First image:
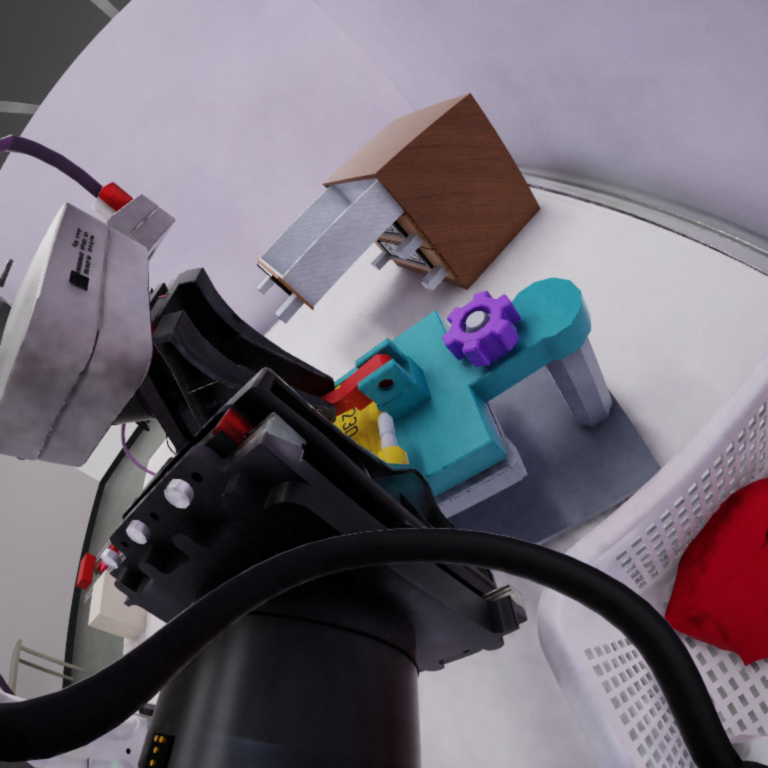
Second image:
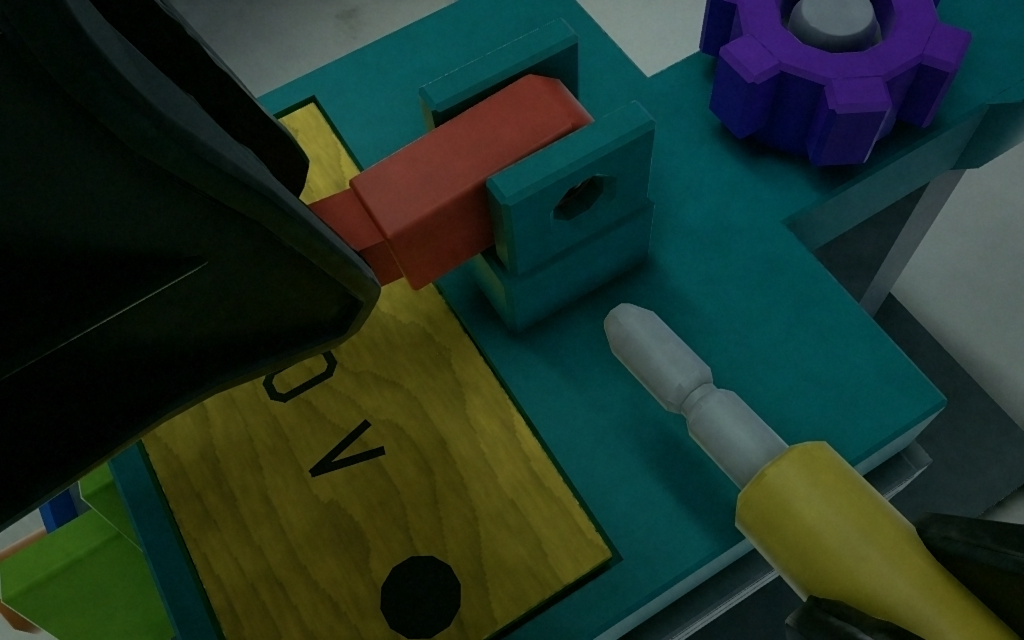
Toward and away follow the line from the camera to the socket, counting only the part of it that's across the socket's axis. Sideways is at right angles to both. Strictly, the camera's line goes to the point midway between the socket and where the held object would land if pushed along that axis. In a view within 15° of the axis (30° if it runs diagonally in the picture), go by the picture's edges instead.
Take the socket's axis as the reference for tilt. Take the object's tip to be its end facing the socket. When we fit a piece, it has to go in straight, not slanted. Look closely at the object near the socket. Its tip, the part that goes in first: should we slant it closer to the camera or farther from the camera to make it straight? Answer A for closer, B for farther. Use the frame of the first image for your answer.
A
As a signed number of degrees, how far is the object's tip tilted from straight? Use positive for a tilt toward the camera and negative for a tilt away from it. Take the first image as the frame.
-9°
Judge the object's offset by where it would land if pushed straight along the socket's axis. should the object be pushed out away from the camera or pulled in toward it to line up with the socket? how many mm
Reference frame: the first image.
pulled in toward the camera, 5 mm
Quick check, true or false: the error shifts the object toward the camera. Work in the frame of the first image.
False
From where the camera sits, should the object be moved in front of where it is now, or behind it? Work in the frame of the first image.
in front
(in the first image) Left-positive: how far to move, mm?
-4 mm
